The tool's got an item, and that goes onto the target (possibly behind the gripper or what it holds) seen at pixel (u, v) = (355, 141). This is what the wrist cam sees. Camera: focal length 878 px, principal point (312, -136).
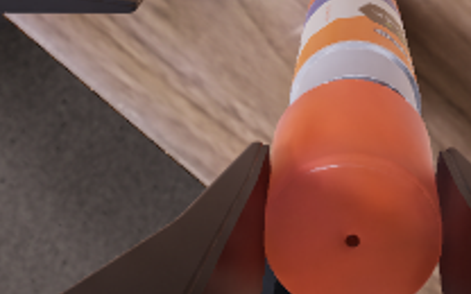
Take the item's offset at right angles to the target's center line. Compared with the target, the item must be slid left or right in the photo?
Right
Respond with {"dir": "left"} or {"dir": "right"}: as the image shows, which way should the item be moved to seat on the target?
{"dir": "right"}
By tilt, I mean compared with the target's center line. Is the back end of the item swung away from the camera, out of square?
Yes
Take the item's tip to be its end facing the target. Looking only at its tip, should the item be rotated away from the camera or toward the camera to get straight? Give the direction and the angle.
Away from the camera, 7.7°
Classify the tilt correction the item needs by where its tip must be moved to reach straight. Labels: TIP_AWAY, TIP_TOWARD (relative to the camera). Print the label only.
TIP_AWAY
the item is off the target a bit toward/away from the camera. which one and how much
toward, 1.8 mm
